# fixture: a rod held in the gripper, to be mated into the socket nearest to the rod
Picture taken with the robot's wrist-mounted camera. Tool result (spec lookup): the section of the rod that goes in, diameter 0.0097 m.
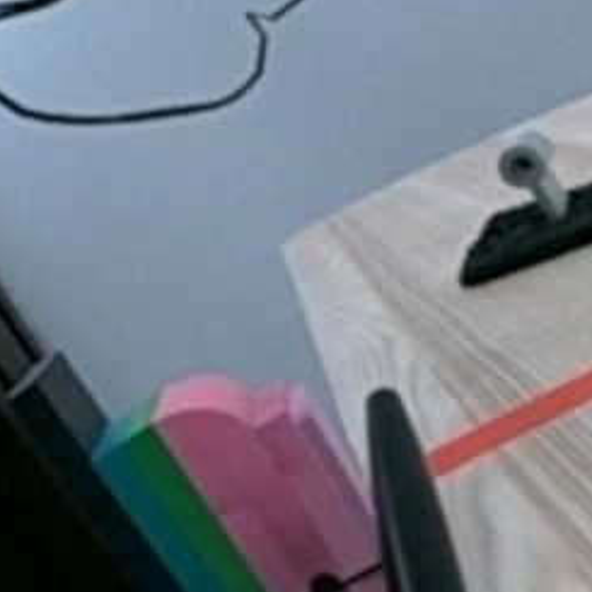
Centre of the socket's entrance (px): (521, 167)
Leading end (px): (382, 398)
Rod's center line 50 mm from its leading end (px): (414, 539)
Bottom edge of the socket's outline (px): (520, 179)
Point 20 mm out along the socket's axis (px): (514, 177)

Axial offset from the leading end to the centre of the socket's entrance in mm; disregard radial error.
Hard to tell when looking along the axis: probably 235 to 279 mm. A look from the side would settle it.
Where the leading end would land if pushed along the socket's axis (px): (532, 153)

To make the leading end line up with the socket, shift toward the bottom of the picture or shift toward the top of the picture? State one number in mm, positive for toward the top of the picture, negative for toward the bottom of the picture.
-6.3

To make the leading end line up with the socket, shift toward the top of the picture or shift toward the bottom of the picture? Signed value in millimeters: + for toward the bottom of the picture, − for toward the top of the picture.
6.3

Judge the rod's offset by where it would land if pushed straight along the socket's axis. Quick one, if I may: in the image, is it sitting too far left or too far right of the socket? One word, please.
right

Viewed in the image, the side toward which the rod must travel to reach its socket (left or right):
Left

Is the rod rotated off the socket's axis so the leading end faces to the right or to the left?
Left
